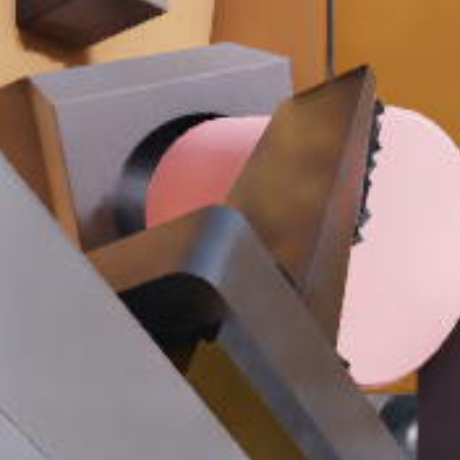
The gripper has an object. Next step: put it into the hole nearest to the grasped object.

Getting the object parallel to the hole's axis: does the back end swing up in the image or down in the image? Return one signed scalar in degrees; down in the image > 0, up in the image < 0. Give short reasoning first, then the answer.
Leading end at [230, 203]
50 mm back along its center line: [327, 230]
If it were straight, that would be at [315, 271]
The difference has a component of 36.3 px up in the image
At about 3.94 px/mm, that's 36.3 / 3.94 = 9.2 mm
Its back end leans asin(9.2 / 50) = 11° that way, so its leading end points down in the image
Answer: 11
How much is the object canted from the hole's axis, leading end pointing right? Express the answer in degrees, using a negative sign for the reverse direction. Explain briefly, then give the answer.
Leading end at [230, 203]
50 mm back along its center line: [327, 230]
If it were straight, that would be at [315, 271]
The difference has a component of 14.4 px right
At about 3.8 px/mm, that's 14.4 / 3.8 = 3.8 mm
Its back end leans asin(3.8 / 50) = 4° that way, so its leading end points left
Answer: -4
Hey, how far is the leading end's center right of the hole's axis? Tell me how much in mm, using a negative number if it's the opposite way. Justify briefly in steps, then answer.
Leading end at [230, 203], hole at [199, 195]
Gap along the axis ≈ 16.4 mm
Pushed straight in, it lands at [210, 187]
Its miss has a component of 11.2 px right
Scale that way ≈ 3.04 px/mm
Offset = 11.2 / 3.04 = 3.7 mm
Answer: 3.7
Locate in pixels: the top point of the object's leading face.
[220, 118]
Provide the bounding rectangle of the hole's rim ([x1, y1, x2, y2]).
[112, 112, 275, 275]
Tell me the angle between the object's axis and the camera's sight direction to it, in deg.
28°
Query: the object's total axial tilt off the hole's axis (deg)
12°
